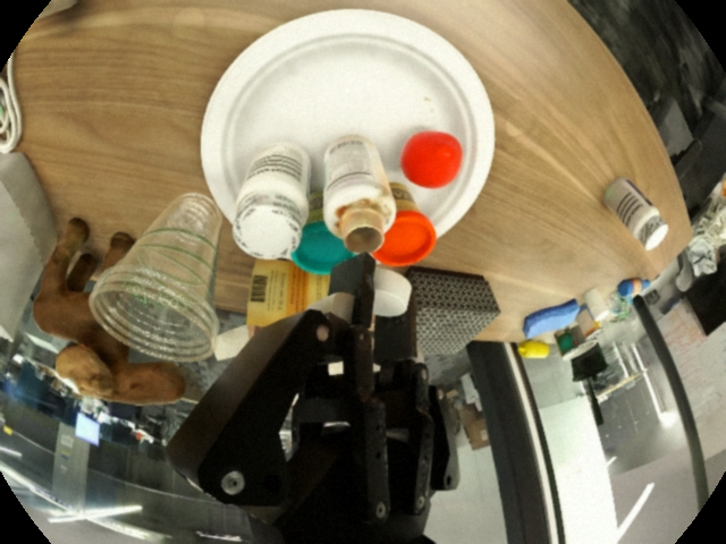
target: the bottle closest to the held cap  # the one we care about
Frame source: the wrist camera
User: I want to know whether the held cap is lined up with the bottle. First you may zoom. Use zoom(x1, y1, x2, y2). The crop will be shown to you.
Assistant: zoom(300, 180, 440, 320)
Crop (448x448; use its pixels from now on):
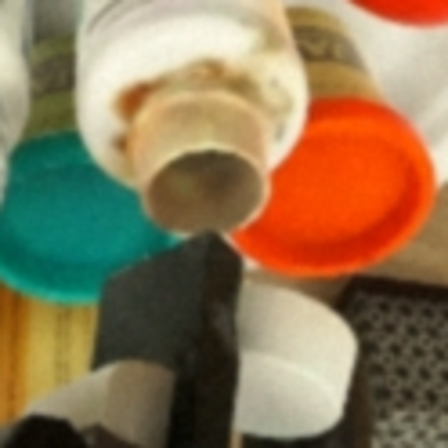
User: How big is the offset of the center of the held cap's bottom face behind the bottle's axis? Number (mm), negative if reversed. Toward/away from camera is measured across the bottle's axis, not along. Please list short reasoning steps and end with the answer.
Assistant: Leading end at (267, 332), bottle at (205, 195)
Gap along the axis ≈ 24.2 mm
Pushed straight on, it lands at (247, 218)
Its miss has a component of 29.9 px away from the viewer
Scale that way ≈ 4.33 px/mm
Offset = 29.9 / 4.33 = 6.9 mm
Final answer: 6.9
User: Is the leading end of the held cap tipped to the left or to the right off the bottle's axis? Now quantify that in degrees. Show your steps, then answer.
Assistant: Leading end at (267, 332)
10 mm back along its center line: (253, 390)
If it were straight, that would be at (277, 387)
The difference has a component of 23.8 px to the left
At about 6.89 px/mm, that's 23.8 / 6.89 = 3.5 mm
Its back end leans asin(3.5 / 10) = 20° that way, so its leading end points to the right
Final answer: Right, 20°
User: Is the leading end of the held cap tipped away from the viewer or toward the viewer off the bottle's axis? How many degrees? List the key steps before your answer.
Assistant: If it were straight, the held cap would be seen about 53° from end-on
It's seen about 60° from end-on
Its back end leans 60 - 53 = 7° away from the viewer, so its leading end points toward the viewer
Final answer: Toward, 7°
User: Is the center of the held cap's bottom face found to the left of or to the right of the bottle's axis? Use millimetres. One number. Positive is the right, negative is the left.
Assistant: 6.3
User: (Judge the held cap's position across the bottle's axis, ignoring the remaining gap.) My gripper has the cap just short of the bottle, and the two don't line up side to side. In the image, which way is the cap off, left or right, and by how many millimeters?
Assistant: Right, 6.3 mm
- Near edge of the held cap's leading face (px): (258, 280)
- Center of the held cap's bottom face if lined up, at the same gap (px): (221, 310)
